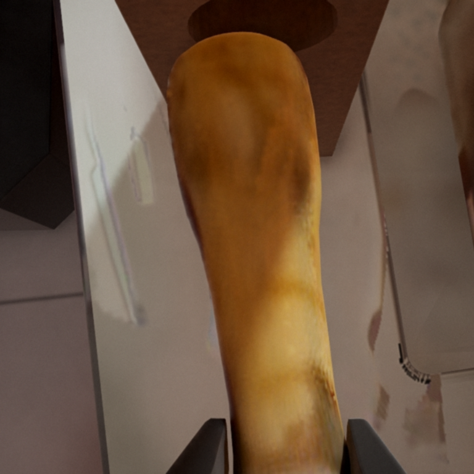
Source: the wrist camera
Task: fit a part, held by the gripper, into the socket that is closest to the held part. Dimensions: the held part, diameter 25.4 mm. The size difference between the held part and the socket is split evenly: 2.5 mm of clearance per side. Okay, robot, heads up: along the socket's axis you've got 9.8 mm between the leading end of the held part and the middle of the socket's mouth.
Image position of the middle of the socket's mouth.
[263, 26]
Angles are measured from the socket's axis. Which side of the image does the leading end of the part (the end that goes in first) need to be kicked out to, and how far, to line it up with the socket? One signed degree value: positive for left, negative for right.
-4°
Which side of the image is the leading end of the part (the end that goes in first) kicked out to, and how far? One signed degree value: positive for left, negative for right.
4°
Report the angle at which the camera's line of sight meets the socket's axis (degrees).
65
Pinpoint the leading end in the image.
[231, 46]
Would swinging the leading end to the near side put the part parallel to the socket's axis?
Yes
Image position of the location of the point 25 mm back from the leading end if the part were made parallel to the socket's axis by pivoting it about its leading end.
[240, 183]
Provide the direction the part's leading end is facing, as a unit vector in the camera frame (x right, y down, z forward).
[-0.15, -0.98, 0.14]
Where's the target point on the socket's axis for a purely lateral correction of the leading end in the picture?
[266, 72]
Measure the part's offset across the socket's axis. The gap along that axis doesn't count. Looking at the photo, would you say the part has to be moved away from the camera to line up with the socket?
Yes
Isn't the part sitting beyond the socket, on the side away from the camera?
No
